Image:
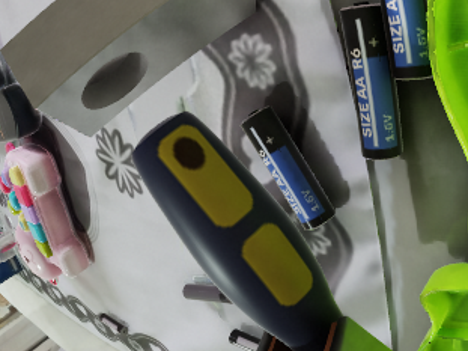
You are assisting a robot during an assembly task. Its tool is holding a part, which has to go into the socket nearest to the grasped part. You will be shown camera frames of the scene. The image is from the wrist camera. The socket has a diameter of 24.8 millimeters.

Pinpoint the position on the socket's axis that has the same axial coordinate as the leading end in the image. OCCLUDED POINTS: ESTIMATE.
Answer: [158, 137]
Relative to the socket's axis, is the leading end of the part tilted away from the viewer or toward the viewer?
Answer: toward
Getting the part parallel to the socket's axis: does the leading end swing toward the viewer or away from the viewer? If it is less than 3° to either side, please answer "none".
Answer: away
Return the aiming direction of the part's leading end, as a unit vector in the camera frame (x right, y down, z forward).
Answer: [-0.60, -0.77, -0.24]
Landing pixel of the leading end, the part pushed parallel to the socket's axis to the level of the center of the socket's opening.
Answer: [111, 71]
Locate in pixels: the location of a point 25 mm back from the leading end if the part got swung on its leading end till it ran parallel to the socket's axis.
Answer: [209, 198]
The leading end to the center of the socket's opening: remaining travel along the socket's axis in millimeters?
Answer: 23.9 mm
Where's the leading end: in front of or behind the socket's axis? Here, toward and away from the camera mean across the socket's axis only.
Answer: in front
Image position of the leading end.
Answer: [155, 129]
